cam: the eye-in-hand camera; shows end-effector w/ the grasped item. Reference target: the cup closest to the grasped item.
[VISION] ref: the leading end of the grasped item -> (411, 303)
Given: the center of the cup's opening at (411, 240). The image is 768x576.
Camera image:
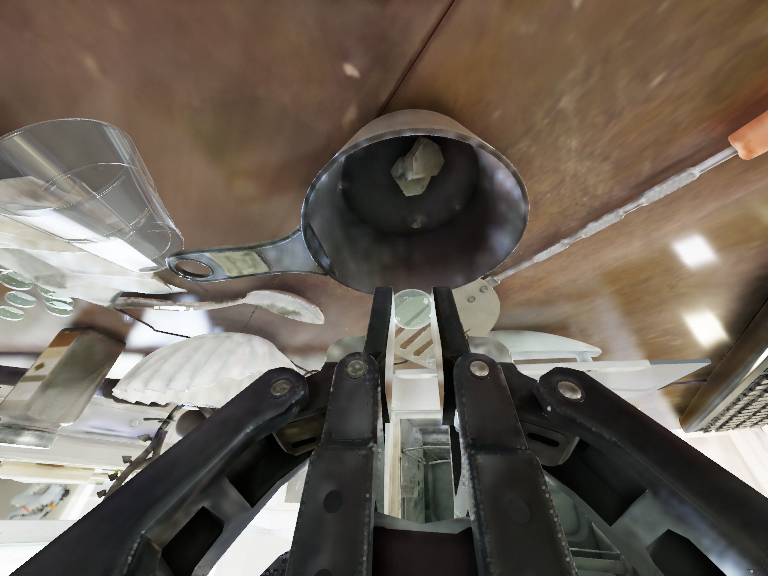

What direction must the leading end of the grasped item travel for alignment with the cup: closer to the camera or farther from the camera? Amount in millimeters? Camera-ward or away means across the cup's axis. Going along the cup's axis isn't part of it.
Closer, 15.9 mm
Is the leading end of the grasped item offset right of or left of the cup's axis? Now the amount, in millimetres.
Left, 0.1 mm
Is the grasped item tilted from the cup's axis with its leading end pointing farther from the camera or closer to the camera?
Farther
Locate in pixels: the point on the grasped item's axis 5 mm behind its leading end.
(411, 312)
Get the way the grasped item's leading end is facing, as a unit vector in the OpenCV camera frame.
[0.06, -0.62, 0.78]
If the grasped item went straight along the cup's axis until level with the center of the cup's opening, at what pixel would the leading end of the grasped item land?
(411, 266)
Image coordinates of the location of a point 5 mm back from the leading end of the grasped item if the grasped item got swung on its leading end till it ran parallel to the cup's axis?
(411, 314)
